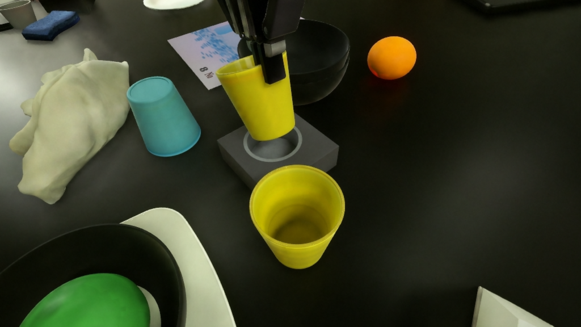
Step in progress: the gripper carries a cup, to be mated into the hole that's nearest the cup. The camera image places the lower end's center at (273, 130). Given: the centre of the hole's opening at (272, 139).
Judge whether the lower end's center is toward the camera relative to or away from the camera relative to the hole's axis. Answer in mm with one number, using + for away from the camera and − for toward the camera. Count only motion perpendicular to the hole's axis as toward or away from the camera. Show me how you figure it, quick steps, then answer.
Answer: Lower end at (273, 130), hole at (272, 139)
Gap along the axis ≈ 11.0 mm
Pushed straight in, it lands at (274, 136)
Its miss has a component of 2.8 px away from the camera
Scale that way ≈ 0.57 px/mm
Offset = 2.8 / 0.57 = 4.9 mm
Answer: 4.9

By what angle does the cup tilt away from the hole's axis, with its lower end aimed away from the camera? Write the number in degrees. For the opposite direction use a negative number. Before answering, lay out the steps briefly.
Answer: If it were straight, the cup would be seen about 47° from end-on
It's seen about 67° from end-on
Its top leans 67 - 47 = 20° away from the camera, so its lower end points toward the camera
Answer: -20

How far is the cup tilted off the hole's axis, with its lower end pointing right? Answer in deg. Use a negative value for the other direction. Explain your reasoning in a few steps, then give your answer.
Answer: Lower end at (273, 130)
50 mm back along its center line: (260, 90)
If it were straight, that would be at (269, 95)
The difference has a component of 8.9 px left
At about 0.92 px/mm, that's 8.9 / 0.92 = 9.7 mm
Its top leans asin(9.7 / 50) = 11° that way, so its lower end points right
Answer: 11
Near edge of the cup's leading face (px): (273, 140)
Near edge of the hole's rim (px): (274, 158)
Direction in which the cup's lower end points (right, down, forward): [0.26, 0.82, 0.51]
